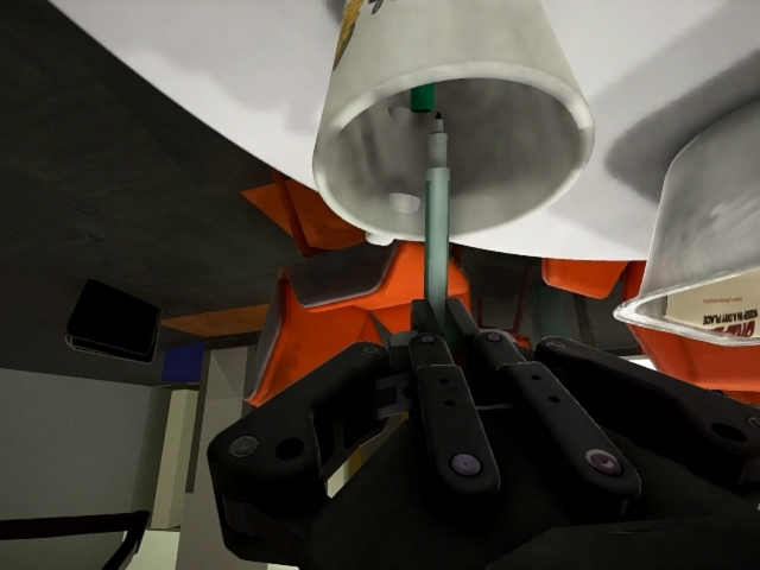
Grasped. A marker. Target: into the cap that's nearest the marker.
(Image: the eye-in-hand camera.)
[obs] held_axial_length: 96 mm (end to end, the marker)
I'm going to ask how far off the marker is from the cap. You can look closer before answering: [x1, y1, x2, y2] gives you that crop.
[360, 70, 500, 210]
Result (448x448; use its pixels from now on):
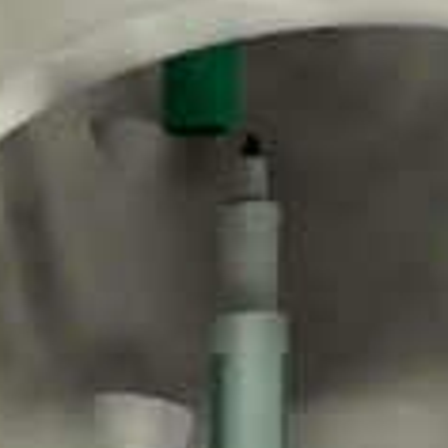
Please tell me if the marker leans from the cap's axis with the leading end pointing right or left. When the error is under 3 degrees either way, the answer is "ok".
ok
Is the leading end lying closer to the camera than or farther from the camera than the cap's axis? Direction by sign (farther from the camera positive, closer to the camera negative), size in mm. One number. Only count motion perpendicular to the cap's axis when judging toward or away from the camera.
-9.3
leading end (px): (251, 134)
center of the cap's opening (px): (199, 130)
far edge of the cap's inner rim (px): (199, 136)
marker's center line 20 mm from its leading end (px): (249, 303)
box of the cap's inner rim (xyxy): [171, 124, 227, 136]
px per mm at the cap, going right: 7.7
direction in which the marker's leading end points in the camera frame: [-0.01, -0.98, -0.20]
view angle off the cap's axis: 78 degrees
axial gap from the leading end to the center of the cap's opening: 2.6 mm
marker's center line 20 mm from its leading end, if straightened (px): (247, 303)
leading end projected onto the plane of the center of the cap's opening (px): (252, 111)
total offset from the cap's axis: 11.4 mm
